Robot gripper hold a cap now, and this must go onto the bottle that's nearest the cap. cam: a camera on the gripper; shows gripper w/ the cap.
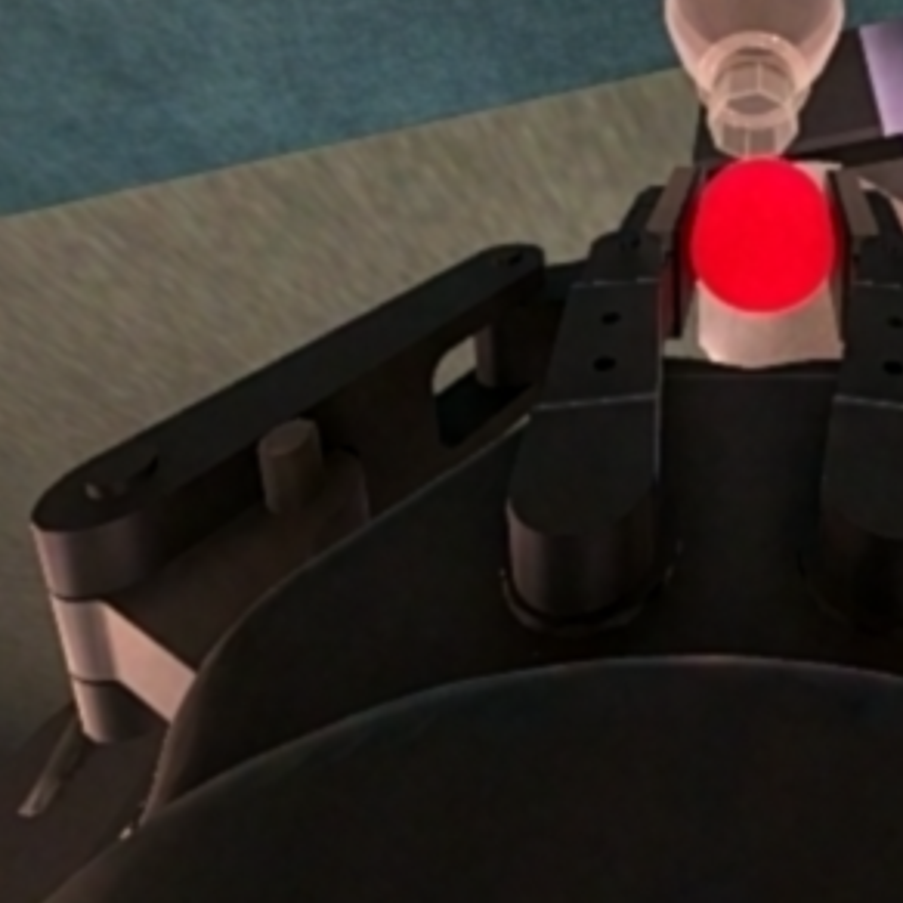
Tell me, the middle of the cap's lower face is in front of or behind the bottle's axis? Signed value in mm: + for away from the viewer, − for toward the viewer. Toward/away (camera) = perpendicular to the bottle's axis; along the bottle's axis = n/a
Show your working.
Leading end at (763, 215), bottle at (752, 126)
Gap along the axis ≈ 30.6 mm
Pushed straight on, it lands at (764, 133)
Its miss has a component of 6.8 px away from the viewer
Scale that way ≈ 3.05 px/mm
Offset = 6.8 / 3.05 = 2.2 mm
Answer: 2.2
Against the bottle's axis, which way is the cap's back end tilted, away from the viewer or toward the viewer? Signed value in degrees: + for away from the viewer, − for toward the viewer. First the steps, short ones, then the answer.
If it were straight, the cap would be seen about 44° from end-on
It's seen about 27° from end-on
Its back end leans 44 - 27 = 17° toward the viewer, so its leading end points away from the viewer
Answer: -17
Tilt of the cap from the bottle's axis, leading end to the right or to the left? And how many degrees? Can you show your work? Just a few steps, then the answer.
Leading end at (763, 215)
10 mm back along its center line: (763, 237)
If it were straight, that would be at (763, 248)
The difference has a component of 0.5 px to the left
At about 4.72 px/mm, that's 0.5 / 4.72 = 0.1 mm
Its back end leans asin(0.1 / 10) = 1° that way, so its leading end points to the right
Answer: 1° right
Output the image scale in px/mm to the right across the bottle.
3.8
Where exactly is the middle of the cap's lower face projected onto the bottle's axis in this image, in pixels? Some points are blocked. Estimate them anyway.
(750, 208)
